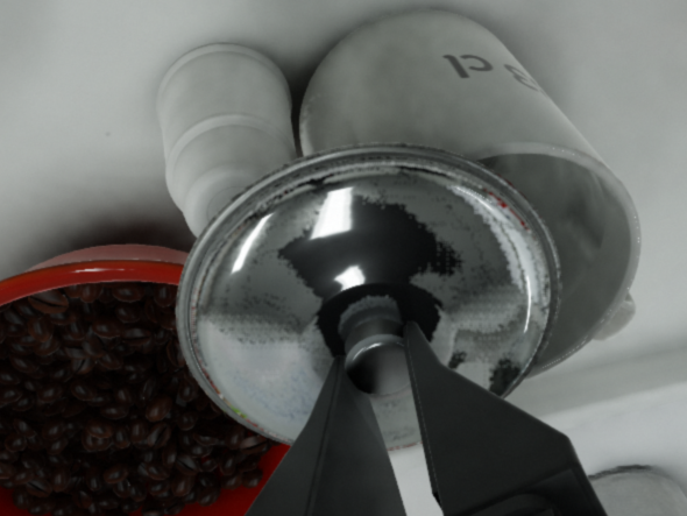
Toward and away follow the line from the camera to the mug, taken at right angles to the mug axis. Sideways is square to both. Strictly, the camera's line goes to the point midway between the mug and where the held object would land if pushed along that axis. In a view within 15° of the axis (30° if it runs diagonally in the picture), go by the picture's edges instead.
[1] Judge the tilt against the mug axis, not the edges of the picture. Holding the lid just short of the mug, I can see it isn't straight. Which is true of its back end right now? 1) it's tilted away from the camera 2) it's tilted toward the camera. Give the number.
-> 2

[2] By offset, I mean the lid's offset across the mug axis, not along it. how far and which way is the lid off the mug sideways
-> 32.7 mm left

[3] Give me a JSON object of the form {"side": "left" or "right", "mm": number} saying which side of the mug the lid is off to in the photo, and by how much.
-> {"side": "left", "mm": 32.7}

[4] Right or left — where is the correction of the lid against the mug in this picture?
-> Right

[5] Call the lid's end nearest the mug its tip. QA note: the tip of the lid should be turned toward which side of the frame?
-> Left

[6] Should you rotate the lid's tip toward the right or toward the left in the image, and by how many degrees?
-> Toward the left, 4°

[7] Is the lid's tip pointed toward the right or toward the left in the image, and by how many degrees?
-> Toward the right, 4°

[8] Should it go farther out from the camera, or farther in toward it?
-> Farther out from the camera, 13.7 mm.

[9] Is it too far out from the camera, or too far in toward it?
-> Too far in toward the camera, 13.7 mm.

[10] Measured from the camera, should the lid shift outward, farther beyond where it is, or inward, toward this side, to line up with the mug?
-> Outward
